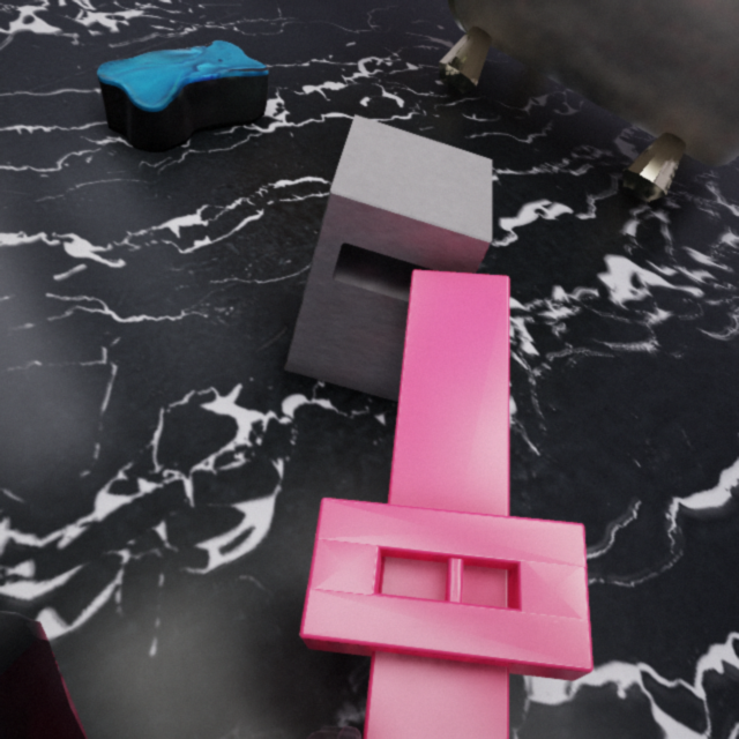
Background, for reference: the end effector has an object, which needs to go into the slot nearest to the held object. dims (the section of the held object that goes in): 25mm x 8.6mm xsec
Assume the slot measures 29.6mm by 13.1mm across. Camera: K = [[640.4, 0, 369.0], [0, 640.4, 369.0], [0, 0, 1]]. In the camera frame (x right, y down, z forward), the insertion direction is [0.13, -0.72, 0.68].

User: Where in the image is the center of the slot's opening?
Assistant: (388, 276)
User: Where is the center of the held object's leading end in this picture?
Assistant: (459, 282)
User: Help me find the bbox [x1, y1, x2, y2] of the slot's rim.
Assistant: [331, 241, 448, 309]
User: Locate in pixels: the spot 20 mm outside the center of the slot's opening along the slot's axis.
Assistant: (380, 325)
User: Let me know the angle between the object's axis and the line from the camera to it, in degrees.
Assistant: 50°
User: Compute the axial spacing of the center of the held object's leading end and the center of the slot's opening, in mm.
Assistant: 4.0 mm
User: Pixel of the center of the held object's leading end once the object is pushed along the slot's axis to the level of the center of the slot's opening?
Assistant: (460, 272)
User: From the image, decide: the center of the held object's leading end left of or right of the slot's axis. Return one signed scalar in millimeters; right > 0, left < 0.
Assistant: 18.9
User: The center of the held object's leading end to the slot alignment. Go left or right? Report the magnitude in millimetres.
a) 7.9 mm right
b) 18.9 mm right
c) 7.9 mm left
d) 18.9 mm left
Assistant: d
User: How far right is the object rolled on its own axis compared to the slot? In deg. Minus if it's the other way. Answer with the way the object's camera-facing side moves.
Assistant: -16
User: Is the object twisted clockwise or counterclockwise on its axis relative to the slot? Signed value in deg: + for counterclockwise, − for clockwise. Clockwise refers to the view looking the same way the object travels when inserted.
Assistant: 16
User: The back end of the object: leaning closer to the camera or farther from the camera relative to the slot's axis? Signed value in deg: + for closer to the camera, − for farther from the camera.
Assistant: -12
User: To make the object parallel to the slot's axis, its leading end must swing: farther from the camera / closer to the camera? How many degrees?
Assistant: Farther, 12°
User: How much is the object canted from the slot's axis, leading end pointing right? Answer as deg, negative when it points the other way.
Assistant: -1
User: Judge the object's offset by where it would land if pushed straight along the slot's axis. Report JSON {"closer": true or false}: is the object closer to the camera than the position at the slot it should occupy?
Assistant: {"closer": true}
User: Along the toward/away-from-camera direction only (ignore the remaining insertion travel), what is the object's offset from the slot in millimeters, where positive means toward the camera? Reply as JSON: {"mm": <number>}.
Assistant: {"mm": 3.9}
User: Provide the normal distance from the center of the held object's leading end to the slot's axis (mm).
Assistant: 19.3 mm
